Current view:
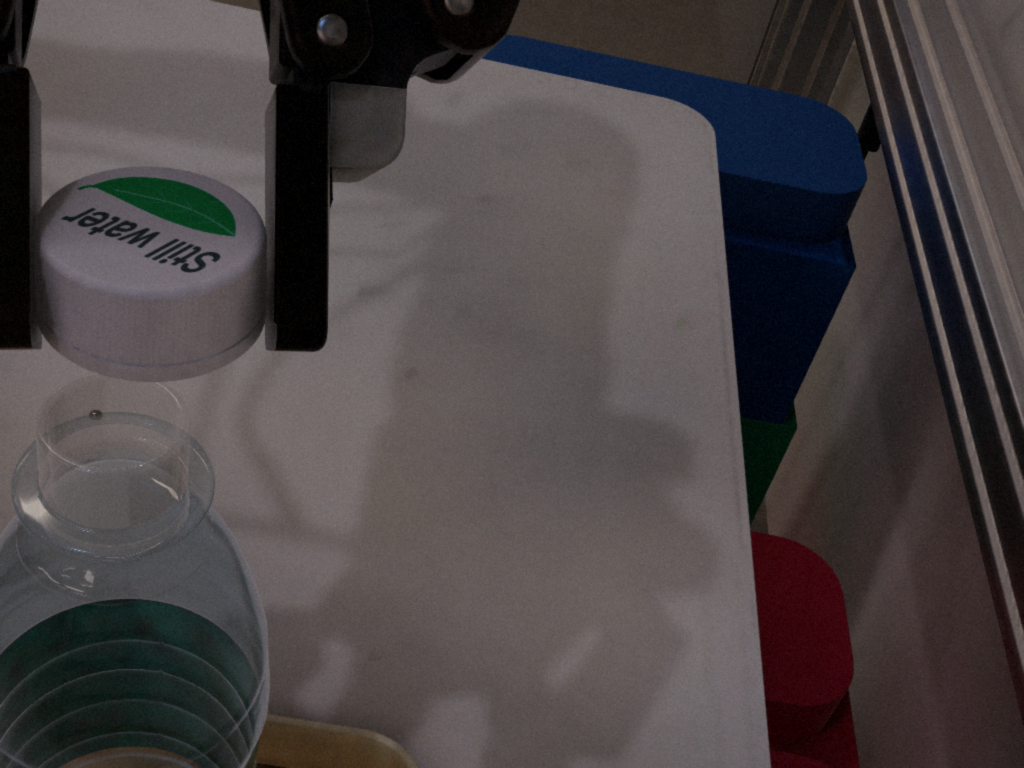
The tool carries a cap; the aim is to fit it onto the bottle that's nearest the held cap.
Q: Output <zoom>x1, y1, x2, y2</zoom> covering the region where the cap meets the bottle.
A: <zoom>0, 120, 600, 720</zoom>
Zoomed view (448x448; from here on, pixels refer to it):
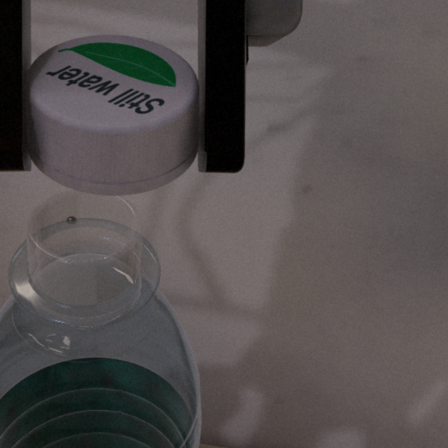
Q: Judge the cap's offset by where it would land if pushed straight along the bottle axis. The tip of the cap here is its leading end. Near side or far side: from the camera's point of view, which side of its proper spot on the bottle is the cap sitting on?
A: Near side
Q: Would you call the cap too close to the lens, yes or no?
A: Yes
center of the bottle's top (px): (85,223)
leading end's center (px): (114,141)
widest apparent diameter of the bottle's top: 117 px
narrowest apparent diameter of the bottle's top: 79 px
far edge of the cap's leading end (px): (113,92)
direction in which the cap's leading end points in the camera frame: [-0.17, 0.74, 0.65]
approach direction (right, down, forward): [-0.19, 0.72, 0.66]
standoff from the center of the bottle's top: 34 mm
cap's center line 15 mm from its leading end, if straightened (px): (115,81)
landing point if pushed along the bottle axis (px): (113,258)
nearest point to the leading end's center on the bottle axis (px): (83,106)
